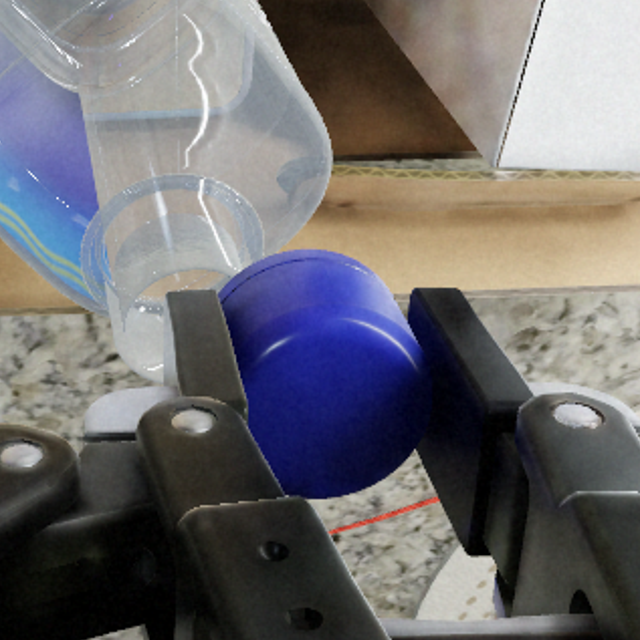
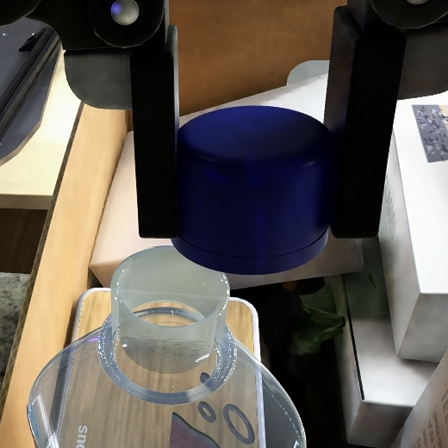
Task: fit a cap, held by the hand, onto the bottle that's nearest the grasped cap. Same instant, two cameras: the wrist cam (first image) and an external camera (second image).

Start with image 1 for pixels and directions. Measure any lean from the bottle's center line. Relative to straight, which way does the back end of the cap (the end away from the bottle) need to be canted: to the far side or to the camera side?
Far side
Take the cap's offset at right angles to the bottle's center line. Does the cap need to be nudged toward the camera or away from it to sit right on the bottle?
Away from it
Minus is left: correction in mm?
-15.4 mm
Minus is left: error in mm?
15.4 mm
